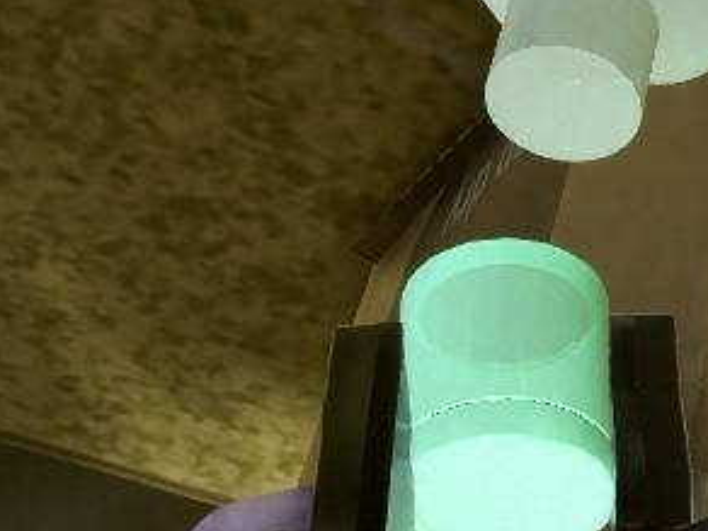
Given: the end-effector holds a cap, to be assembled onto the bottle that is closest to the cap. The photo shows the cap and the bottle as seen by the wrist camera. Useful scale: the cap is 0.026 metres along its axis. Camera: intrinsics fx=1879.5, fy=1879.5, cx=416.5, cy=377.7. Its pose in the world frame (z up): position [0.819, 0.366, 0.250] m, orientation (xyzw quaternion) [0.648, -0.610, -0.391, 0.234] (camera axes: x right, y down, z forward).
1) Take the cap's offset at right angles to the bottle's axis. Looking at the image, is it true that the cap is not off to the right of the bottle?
Yes
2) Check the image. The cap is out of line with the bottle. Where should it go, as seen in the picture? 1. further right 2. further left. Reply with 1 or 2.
1
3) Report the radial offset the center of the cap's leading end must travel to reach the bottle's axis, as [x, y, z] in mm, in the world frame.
[10.6, -2.6, 0.0]
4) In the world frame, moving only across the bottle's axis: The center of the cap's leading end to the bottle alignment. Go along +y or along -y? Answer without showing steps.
-y
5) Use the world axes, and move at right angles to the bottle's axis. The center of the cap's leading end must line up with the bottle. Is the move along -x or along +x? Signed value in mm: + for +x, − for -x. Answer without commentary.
10.6
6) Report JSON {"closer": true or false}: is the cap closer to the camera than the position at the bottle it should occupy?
{"closer": false}
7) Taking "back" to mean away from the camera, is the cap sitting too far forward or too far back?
too far back
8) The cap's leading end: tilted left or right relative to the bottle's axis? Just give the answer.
left
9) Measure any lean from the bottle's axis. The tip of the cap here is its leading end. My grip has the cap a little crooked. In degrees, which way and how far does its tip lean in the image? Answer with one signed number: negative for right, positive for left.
11°
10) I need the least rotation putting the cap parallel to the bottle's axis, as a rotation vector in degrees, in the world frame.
[-12, 0, 0]
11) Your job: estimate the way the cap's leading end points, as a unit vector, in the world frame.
[0.00, 0.20, -0.98]
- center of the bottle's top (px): x=562, y=104
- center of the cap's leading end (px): x=504, y=305
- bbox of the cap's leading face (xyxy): [401, 236, 608, 367]
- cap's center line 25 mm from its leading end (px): x=506, y=497
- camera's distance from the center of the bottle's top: 21.0 cm
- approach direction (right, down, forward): [0.22, -0.78, 0.58]
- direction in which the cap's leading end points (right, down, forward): [0.02, -0.80, 0.60]
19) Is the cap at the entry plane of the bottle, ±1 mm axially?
no
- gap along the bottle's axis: 20.7 mm
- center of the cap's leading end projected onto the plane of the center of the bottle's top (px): x=539, y=168
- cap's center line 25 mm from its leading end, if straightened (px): x=456, y=493
